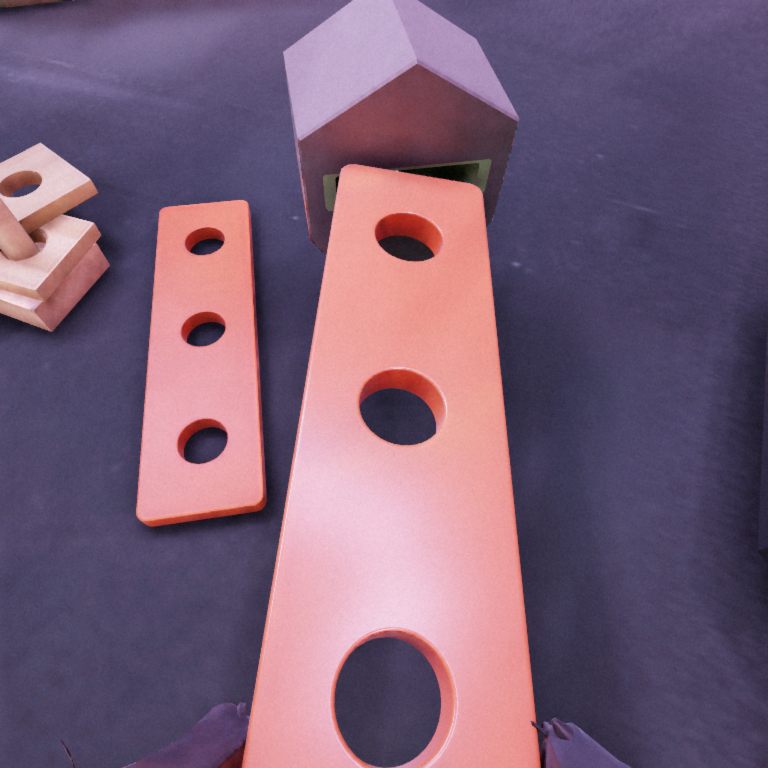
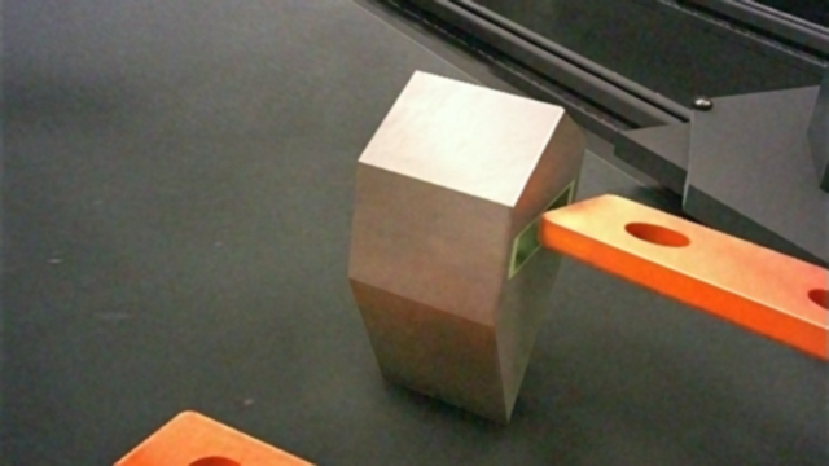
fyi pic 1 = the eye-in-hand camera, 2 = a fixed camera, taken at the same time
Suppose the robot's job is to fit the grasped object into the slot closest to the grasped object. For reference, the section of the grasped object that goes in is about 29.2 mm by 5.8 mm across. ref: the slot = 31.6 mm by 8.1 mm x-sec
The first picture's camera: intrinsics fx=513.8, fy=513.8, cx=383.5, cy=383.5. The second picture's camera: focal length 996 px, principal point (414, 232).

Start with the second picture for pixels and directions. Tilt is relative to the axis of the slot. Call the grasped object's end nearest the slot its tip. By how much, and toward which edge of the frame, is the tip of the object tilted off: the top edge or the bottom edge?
4° toward the top edge
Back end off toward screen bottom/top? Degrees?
Toward screen bottom, 4°
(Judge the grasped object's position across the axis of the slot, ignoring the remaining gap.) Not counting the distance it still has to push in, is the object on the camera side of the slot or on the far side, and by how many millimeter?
On the camera side, 2.8 mm.
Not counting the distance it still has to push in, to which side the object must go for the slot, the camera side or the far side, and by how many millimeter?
To the far side, 2.8 mm.
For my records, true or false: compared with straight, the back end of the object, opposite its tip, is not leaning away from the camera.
True
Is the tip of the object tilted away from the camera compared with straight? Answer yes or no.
yes
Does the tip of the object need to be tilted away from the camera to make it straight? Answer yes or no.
no
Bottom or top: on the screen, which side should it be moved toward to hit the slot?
bottom
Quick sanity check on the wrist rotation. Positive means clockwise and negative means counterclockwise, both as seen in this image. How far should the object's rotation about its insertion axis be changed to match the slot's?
-7°
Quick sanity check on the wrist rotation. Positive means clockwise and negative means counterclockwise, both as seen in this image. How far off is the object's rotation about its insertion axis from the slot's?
7°
